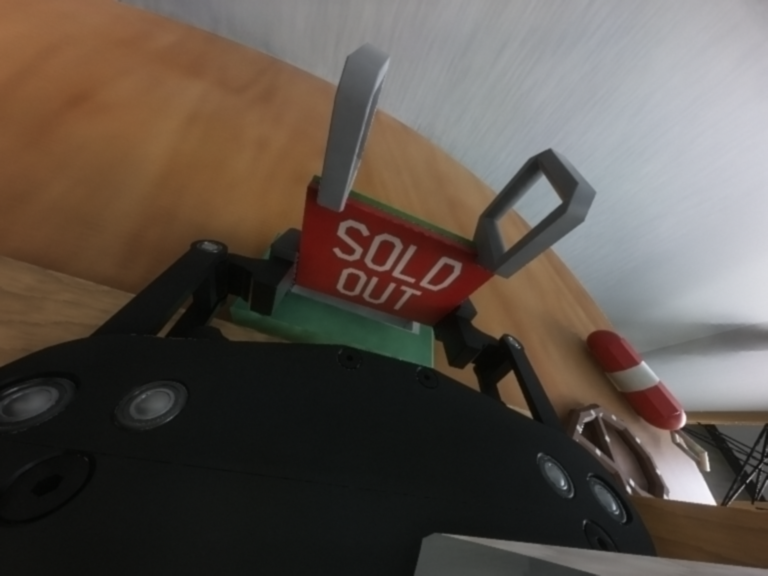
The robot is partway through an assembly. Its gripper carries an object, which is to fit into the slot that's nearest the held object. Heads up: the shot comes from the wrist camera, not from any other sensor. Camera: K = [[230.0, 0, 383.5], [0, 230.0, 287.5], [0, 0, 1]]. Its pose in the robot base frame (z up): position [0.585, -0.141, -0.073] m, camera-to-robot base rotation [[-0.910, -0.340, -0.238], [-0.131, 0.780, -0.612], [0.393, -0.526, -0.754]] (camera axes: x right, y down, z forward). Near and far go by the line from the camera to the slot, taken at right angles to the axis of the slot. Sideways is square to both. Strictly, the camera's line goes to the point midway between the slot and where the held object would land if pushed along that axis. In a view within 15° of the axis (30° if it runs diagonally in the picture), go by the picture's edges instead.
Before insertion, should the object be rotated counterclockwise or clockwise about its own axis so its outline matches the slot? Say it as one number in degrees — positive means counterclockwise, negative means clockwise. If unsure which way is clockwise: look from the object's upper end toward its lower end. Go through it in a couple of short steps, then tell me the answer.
Across its lower end, its midline runs from [297, 278] to [431, 321]
Matched to the slot, that would run from [297, 278] to [431, 322]
So it's rolled about 1° counterclockwise
Answer: -1
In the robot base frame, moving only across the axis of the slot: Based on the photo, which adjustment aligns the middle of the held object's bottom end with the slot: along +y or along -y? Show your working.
Move right ≈ -4.6 mm, along [-0.96, 0.29, 0.00]
Move to the far side ≈ 0.0 mm, along [-0.29, -0.96, 0.00]
y: -4.6 × 0.29 + 0.0 × -0.96 = -1.3 mm
Answer: -y
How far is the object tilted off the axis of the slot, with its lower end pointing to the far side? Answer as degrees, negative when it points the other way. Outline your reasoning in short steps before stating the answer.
If it were straight, the object would be seen about 36° from end-on
It's seen about 36° from end-on
Its upper end leans 36 - 36 = 0°
Answer: 0
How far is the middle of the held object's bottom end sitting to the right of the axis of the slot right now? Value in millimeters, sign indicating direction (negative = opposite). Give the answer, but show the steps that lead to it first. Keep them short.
Lower end at [368, 301], slot at [353, 304]
Gap along the axis ≈ 8.3 mm
Pushed straight in, it lands at [362, 310]
Its miss has a component of 10.6 px right
Scale that way ≈ 2.3 px/mm
Offset = 10.6 / 2.3 = 4.6 mm
Answer: 4.6
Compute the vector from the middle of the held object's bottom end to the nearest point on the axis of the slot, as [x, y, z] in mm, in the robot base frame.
[4.4, -1.4, 0.0]
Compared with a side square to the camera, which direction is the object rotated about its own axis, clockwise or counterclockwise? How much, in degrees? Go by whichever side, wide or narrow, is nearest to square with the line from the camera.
counterclockwise, 17°
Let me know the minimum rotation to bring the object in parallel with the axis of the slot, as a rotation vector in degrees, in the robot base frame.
[-1, -2, 0]
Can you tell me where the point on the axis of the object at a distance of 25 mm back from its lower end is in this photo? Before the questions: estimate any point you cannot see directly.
[392, 263]
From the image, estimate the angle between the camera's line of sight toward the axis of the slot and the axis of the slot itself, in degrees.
33°
